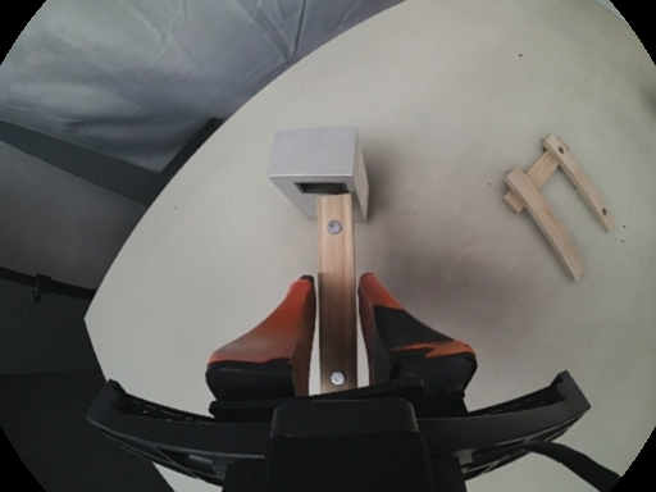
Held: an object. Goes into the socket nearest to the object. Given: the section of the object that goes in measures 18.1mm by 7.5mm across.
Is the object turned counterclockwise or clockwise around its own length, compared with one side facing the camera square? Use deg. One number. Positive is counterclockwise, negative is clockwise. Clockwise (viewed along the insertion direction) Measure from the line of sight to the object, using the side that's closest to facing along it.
+9

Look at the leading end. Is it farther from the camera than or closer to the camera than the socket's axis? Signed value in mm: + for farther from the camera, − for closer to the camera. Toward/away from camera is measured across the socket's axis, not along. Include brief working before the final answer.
Leading end at [334, 197], socket at [322, 188]
Gap along the axis ≈ 6.2 mm
Pushed straight in, it lands at [336, 186]
Its miss has a component of 3.2 px closer to the camera
Scale that way ≈ 0.72 px/mm
Offset = 3.2 / 0.72 = 4.4 mm
Answer: -4.4

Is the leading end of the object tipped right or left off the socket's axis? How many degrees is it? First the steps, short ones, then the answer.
Leading end at [334, 197]
50 mm back along its center line: [337, 292]
If it were straight, that would be at [323, 291]
The difference has a component of 13.8 px right
At about 2.01 px/mm, that's 13.8 / 2.01 = 6.9 mm
Its rear end leans asin(6.9 / 50) = 8° that way, so its leading end points left
Answer: 8° left

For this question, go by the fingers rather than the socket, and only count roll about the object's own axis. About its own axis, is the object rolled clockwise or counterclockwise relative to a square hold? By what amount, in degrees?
10° counterclockwise

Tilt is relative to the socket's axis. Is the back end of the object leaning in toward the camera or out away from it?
toward
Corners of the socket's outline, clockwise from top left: [298, 183], [341, 183], [345, 193], [305, 192]
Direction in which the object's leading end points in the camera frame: [-0.02, -0.98, 0.21]
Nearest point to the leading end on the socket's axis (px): [320, 198]
